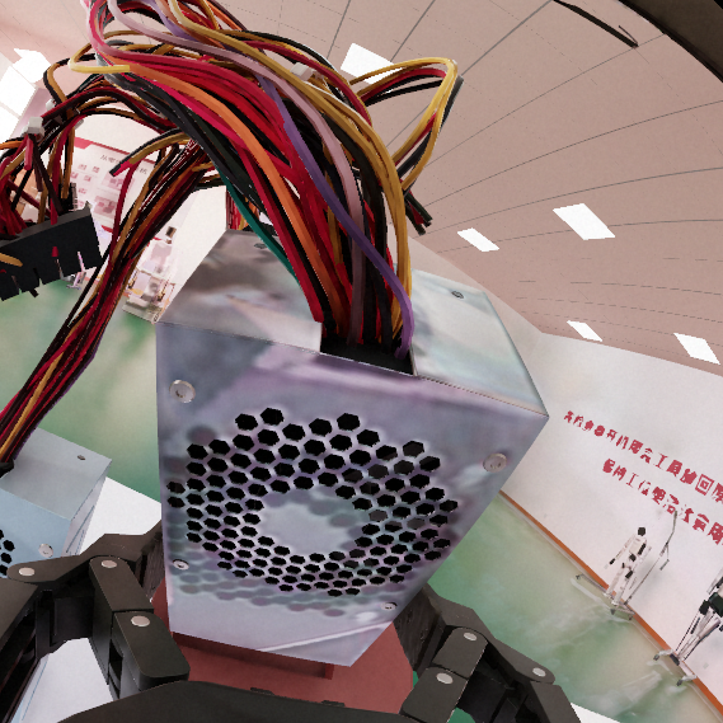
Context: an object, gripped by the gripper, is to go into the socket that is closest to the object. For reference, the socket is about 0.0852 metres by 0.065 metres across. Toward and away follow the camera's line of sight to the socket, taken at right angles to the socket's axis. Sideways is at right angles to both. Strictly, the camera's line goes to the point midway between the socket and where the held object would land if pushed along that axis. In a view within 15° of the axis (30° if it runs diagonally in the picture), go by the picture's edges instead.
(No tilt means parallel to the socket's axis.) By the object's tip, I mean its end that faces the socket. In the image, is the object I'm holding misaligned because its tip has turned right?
Yes

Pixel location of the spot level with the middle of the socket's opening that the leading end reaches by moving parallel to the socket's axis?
[260, 614]

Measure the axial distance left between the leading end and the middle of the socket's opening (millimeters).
26.7

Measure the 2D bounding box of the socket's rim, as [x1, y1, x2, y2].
[168, 540, 341, 680]

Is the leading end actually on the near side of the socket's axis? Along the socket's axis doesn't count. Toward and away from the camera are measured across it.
yes

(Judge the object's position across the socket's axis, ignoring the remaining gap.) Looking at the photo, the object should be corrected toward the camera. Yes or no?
No

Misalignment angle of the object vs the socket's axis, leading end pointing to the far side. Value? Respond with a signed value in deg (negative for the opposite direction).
4

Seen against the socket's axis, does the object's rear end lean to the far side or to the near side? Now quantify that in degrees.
4° to the near side

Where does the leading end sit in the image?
[271, 590]

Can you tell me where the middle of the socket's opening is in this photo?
[262, 608]

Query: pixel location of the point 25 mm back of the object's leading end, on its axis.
[280, 564]

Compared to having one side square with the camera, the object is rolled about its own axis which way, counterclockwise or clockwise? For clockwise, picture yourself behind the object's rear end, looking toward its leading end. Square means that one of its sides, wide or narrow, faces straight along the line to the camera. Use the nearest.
counterclockwise
